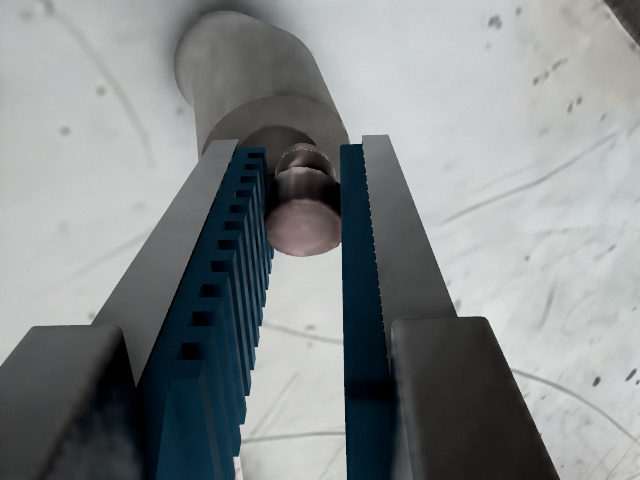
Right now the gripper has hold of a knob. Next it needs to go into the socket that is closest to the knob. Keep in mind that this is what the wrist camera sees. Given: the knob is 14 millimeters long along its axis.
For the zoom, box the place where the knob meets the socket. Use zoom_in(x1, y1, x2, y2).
zoom_in(130, 20, 420, 310)
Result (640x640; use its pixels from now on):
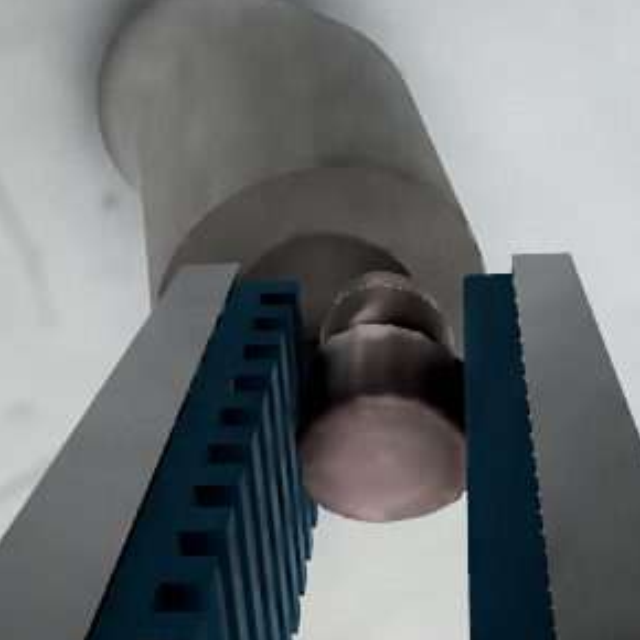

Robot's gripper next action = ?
Tilt the knob's back end 13° right and 4° towards the camera, pivoting on its leading end. Move the knob 4.2 mm left and 4.5 mm away from the camera. Then slide it straight in.
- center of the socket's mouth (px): (324, 319)
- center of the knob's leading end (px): (386, 313)
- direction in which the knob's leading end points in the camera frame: [0.01, -0.72, 0.69]
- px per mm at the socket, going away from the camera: 11.6
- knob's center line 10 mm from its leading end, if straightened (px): (414, 401)
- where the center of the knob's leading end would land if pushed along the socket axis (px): (366, 251)
